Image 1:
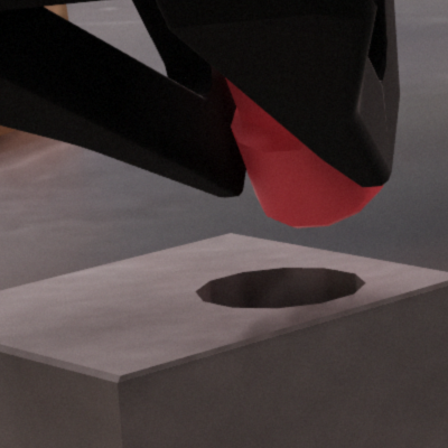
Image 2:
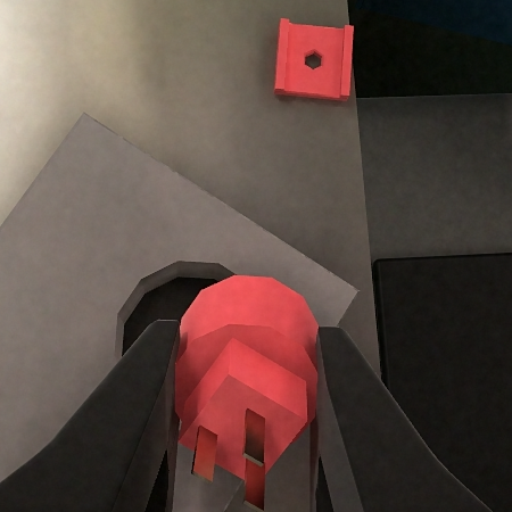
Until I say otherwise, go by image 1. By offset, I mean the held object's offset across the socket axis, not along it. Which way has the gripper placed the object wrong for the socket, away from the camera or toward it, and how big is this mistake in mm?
Toward the camera, 2.2 mm.

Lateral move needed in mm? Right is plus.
-6.4 mm

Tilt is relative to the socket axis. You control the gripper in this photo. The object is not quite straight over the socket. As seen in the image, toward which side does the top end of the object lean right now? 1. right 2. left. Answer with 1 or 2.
2

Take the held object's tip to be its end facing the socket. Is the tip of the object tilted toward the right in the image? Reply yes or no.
yes

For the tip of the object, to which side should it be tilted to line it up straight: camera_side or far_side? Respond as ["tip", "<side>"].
["tip", "camera_side"]
